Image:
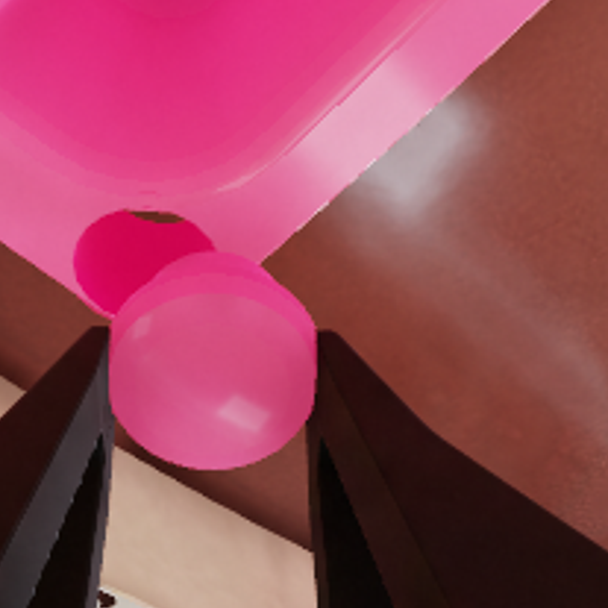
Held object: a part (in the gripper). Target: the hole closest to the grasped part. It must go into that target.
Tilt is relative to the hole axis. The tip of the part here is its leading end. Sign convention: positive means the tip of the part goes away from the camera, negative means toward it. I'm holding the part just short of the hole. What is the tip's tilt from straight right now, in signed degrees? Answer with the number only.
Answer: 13.1
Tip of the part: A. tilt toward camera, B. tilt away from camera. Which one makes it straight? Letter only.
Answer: A
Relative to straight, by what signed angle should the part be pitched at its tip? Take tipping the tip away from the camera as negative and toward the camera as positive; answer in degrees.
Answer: +13.1°
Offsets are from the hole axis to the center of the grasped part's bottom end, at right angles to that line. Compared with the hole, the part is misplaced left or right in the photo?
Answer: Right
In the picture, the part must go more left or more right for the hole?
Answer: More left
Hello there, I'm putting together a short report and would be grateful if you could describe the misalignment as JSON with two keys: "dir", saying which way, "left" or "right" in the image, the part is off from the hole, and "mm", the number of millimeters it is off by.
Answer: {"dir": "right", "mm": 11.1}
